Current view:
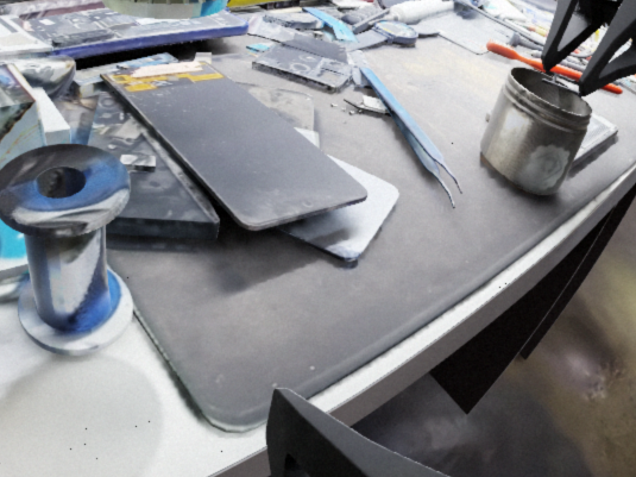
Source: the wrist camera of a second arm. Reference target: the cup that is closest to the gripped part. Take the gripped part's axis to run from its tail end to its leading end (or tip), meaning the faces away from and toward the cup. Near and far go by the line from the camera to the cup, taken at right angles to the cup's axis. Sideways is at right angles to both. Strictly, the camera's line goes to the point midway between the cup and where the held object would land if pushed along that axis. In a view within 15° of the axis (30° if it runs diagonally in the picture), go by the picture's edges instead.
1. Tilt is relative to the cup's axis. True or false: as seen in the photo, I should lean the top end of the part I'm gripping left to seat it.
False

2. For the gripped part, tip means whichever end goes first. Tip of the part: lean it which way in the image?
Left

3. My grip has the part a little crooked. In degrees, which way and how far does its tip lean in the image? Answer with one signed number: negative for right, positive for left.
-5°

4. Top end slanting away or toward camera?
toward

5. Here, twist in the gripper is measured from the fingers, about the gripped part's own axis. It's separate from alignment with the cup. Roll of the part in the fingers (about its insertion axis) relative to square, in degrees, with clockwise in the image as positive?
-30°

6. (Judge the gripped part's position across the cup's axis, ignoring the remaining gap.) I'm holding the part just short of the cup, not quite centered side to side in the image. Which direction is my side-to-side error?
Rightward.
